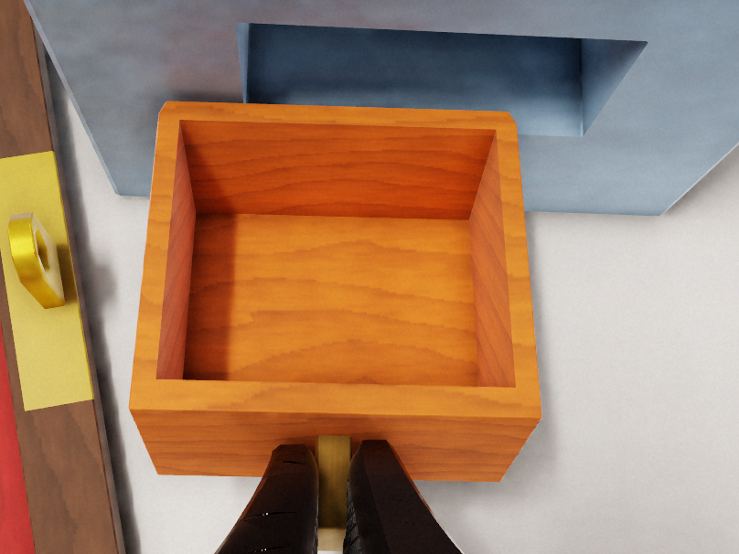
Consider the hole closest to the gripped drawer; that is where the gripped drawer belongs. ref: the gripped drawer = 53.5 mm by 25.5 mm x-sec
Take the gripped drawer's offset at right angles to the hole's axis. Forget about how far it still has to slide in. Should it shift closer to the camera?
Yes

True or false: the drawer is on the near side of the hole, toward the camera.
False

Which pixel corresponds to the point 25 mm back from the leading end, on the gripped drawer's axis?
[334, 290]

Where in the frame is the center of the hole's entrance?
[428, 86]

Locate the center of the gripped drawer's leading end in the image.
[335, 157]

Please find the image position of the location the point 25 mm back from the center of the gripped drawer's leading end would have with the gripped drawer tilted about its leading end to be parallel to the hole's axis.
[332, 306]

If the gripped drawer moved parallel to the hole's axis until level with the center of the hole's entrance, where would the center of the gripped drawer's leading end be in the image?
[335, 132]

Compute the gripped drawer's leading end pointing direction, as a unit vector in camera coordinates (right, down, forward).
[0.01, -0.93, 0.37]

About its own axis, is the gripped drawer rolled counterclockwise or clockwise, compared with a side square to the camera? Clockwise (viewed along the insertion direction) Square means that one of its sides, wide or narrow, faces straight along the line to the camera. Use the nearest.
Clockwise

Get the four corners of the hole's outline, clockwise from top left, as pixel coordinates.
[235, 22], [649, 41], [582, 137], [245, 123]

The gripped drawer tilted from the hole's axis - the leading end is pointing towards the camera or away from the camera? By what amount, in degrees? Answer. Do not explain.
14° away

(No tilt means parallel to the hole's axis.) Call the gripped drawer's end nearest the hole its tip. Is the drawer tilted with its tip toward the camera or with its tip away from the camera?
It's tilted 14° with its tip away from the camera.

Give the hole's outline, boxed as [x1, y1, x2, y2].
[235, 22, 649, 137]

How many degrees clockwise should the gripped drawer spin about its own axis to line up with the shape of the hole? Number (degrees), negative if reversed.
1

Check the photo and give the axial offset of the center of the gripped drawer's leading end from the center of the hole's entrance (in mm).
4

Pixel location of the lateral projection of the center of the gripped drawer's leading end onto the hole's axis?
[427, 114]
